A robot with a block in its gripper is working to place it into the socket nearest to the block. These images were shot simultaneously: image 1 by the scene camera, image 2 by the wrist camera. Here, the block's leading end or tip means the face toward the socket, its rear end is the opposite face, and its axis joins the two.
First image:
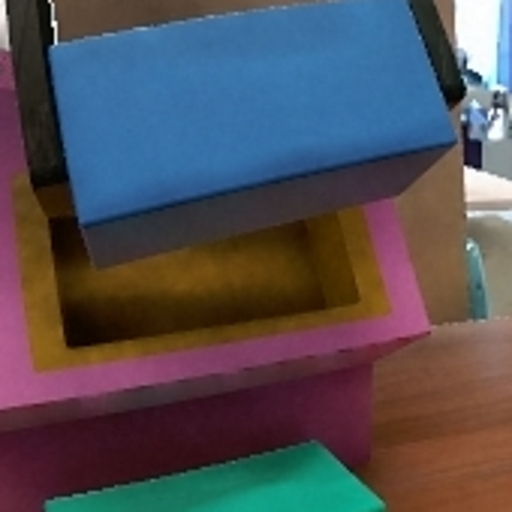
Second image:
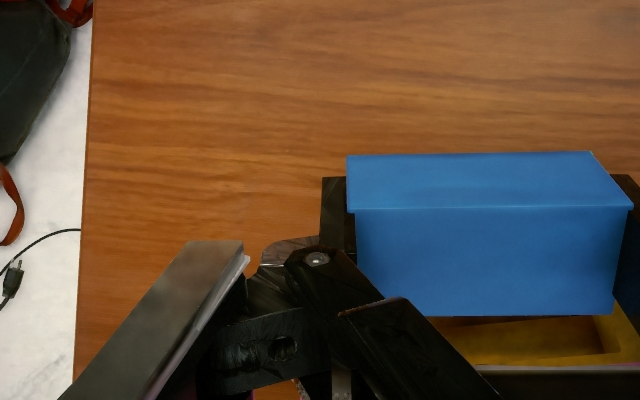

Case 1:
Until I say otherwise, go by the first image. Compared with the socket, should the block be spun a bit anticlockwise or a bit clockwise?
clockwise
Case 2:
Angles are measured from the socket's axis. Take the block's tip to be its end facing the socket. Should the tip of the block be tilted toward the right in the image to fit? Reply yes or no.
no
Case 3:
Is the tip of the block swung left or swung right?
It's swung right.
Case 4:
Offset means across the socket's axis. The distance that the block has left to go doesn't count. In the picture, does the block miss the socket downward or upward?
It misses upward in the picture.
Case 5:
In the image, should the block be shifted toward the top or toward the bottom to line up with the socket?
Toward the bottom
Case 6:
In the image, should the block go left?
No
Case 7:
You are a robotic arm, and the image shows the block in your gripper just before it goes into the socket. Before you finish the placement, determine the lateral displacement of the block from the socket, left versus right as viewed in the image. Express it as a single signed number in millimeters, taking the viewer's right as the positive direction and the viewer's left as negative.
-1.4 mm
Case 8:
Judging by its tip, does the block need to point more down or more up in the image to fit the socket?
down
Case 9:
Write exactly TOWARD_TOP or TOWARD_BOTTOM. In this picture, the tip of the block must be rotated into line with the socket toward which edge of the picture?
TOWARD_BOTTOM
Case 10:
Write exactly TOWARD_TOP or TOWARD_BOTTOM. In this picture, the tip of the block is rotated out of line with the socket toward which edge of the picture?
TOWARD_TOP
